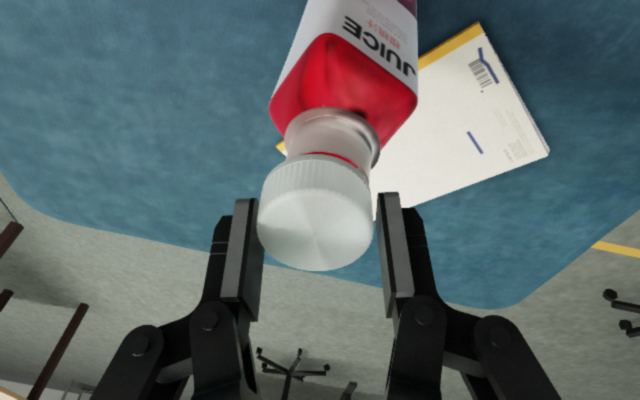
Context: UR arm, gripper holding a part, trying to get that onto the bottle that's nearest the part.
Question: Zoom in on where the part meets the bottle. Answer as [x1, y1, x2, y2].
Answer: [200, 90, 400, 290]
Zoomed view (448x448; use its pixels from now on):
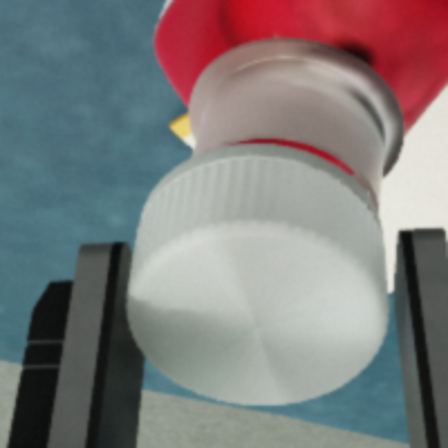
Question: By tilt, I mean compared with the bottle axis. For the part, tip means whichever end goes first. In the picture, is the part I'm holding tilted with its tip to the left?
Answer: Yes
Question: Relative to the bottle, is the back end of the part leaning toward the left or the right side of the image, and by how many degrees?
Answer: Toward the right side, 5.9 degrees
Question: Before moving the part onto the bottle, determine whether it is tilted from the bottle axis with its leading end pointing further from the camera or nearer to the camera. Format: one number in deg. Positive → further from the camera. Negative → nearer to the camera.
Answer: 9.6
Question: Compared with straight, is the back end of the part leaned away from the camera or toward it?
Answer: Toward the camera
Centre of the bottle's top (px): [280, 207]
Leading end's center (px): [261, 243]
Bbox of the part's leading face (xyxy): [140, 142, 383, 327]
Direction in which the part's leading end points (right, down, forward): [0.02, -0.66, 0.75]
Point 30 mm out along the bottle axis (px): [254, 352]
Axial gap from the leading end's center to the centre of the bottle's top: 8.9 mm
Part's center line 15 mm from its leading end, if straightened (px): [247, 315]
